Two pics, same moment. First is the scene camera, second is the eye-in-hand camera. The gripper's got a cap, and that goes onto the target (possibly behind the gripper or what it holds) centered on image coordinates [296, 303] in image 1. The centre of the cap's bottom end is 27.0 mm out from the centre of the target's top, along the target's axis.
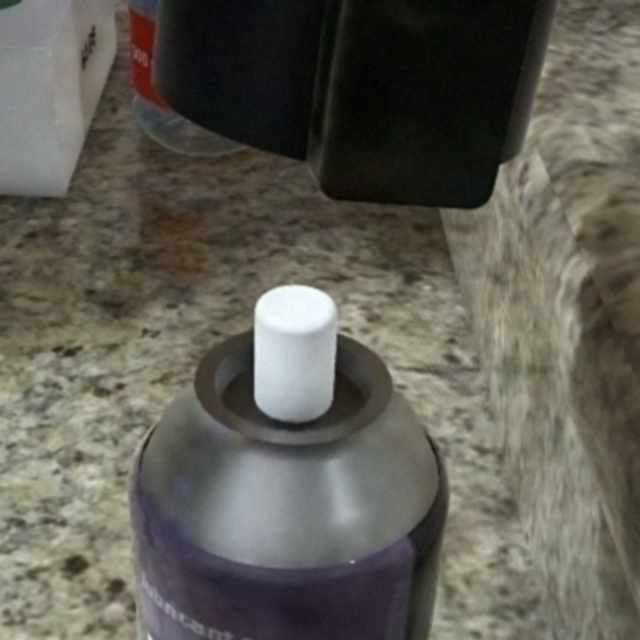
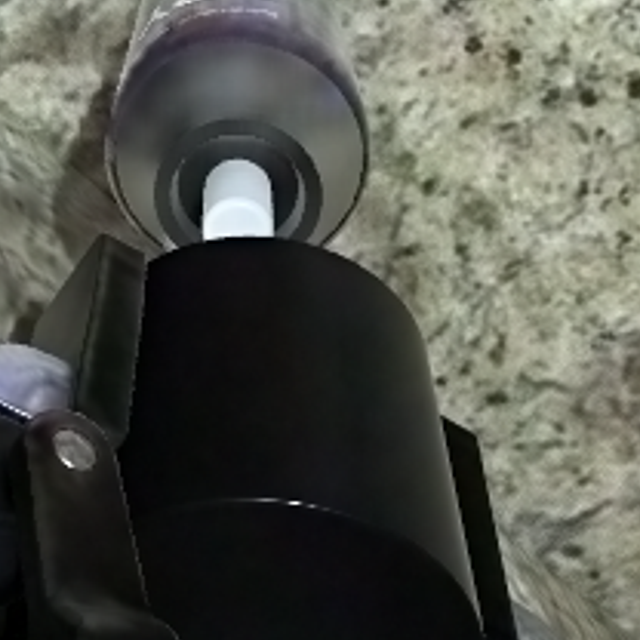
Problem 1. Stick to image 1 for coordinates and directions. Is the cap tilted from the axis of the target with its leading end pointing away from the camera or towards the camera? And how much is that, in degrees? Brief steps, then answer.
Leading end at (340, 104)
10 mm back along its center line: (352, 31)
If it were straight, that would be at (344, 33)
The difference has a component of 3.3 px away from the camera
At about 2.78 px/mm, that's 3.3 / 2.78 = 1.2 mm
Its tail end leans asin(1.2 / 10) = 7° that way, so its leading end points towards the camera
Answer: 7° towards
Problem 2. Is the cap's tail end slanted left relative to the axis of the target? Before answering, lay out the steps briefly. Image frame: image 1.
Leading end at (340, 104)
10 mm back along its center line: (352, 31)
If it were straight, that would be at (344, 33)
The difference has a component of 8.0 px right
At about 7.55 px/mm, that's 8.0 / 7.55 = 1.1 mm
Its tail end leans asin(1.1 / 10) = 6° that way, so its leading end points left
Answer: no
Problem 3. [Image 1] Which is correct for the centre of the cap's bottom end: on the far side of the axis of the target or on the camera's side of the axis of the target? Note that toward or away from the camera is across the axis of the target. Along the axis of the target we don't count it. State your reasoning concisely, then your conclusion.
Image 1: leading end at (340, 104), target at (296, 303)
Image 2: leading end at (253, 377), target at (237, 233)
Let g be the gap along the axis, d the offset away from image 1's camera, and s the offset to the right in image 1
s ≈ 4.9 mm
In image 1 it looks 27.3 mm out along the axis: 0.84 g + 0.54 d - 0.01 s = 27.3
In image 2 it looks 2.4 mm across the axis (right is positive): 0.69 d - 0.73 s = 2.4
Solving: g = 27.0 mm, d = 8.7 mm
Answer: far side
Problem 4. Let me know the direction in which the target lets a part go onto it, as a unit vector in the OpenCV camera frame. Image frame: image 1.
[-0.07, 0.80, 0.60]
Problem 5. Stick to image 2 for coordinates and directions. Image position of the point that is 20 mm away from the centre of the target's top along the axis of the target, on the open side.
(237, 294)
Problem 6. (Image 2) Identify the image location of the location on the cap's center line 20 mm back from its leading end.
(255, 483)
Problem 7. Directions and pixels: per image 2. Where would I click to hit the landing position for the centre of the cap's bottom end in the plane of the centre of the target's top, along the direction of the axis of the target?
(251, 285)
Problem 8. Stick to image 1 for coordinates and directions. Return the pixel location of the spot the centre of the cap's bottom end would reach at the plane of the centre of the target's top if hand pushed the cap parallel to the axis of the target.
(331, 273)
